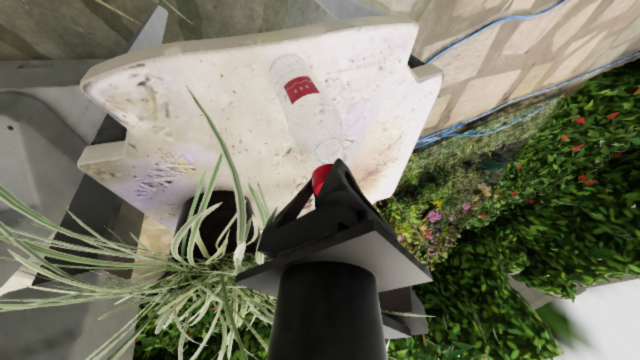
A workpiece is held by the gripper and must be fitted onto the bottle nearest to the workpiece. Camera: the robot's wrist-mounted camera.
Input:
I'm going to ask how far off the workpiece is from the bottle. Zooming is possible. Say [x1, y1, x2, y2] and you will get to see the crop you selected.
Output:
[270, 100, 370, 200]
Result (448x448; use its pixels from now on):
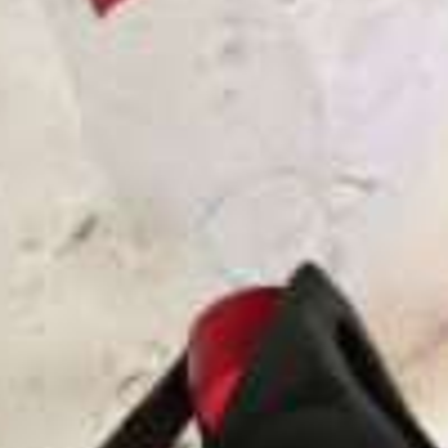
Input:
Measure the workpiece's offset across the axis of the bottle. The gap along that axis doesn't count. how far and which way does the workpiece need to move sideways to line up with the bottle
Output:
11.8 mm right
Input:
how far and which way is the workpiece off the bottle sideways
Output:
11.8 mm left
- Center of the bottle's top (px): (290, 274)
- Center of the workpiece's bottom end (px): (260, 335)
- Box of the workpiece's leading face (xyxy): [186, 285, 333, 379]
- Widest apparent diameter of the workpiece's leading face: 149 px
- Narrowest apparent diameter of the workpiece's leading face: 91 px
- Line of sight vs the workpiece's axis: 52.4 degrees
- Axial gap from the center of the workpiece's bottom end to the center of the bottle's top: 10.0 mm
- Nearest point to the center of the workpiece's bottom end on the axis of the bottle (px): (308, 307)
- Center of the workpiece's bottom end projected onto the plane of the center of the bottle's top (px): (244, 302)
